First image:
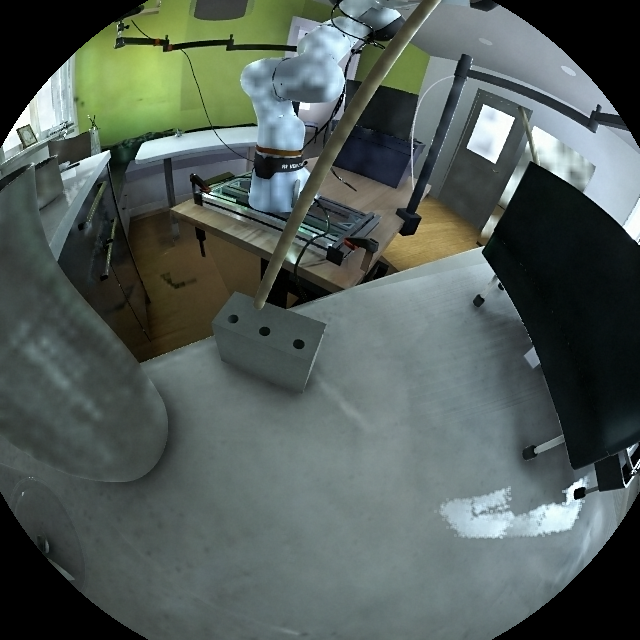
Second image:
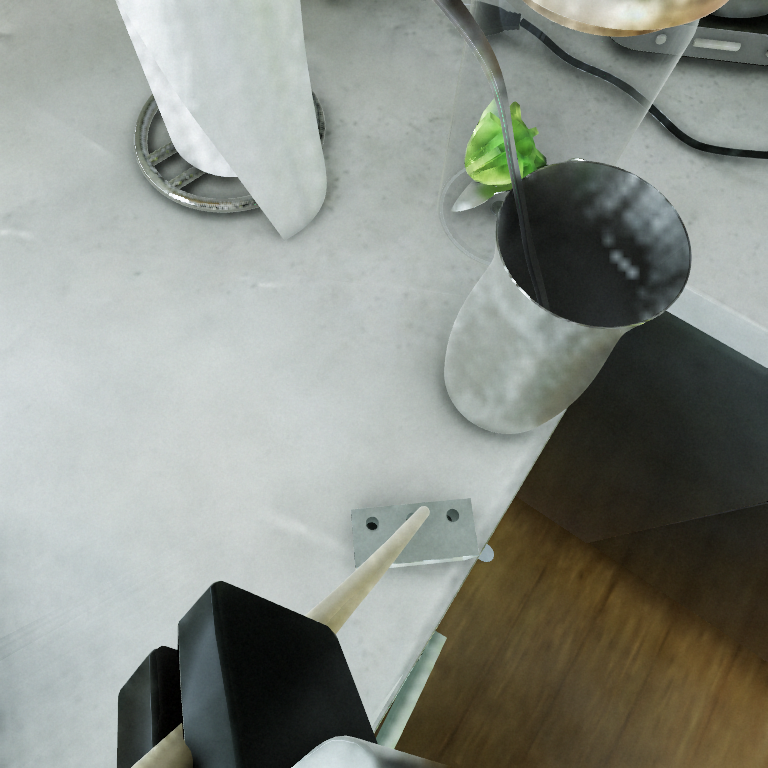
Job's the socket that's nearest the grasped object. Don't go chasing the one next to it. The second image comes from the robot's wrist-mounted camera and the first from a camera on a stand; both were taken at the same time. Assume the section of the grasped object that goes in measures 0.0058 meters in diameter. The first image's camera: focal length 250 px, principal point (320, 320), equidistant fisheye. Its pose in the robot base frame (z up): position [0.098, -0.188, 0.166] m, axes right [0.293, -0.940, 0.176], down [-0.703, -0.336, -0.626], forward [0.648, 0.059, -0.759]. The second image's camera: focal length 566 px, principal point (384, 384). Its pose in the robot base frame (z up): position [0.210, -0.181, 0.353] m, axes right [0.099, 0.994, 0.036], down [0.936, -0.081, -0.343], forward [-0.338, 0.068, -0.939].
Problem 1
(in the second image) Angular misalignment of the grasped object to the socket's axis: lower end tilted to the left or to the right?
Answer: Right

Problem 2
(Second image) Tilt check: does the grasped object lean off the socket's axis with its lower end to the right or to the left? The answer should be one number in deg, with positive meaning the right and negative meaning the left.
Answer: +12
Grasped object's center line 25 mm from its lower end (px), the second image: (418, 517)
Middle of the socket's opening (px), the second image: (412, 519)
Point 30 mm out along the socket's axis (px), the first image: (265, 295)
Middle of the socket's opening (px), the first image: (264, 331)
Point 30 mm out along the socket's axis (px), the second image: (417, 511)
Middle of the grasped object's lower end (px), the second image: (424, 511)
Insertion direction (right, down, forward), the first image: [-0.18, 0.63, 0.76]

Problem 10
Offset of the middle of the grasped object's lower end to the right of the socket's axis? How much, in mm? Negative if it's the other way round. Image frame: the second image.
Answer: +4.0
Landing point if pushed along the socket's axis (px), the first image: (257, 330)
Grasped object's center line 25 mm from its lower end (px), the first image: (272, 269)
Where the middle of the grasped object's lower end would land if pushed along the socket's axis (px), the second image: (420, 516)

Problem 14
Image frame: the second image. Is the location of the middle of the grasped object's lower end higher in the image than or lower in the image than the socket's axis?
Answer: Higher
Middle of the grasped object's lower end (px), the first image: (257, 307)

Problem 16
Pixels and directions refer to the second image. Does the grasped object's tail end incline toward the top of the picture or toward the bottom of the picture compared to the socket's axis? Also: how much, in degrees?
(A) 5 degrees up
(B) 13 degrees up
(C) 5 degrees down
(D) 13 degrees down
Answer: D

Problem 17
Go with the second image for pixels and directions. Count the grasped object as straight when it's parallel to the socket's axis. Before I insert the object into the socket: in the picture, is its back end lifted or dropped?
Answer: Dropped

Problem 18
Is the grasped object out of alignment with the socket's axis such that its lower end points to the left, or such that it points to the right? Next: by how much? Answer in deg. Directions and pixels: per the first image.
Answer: 17 degrees left
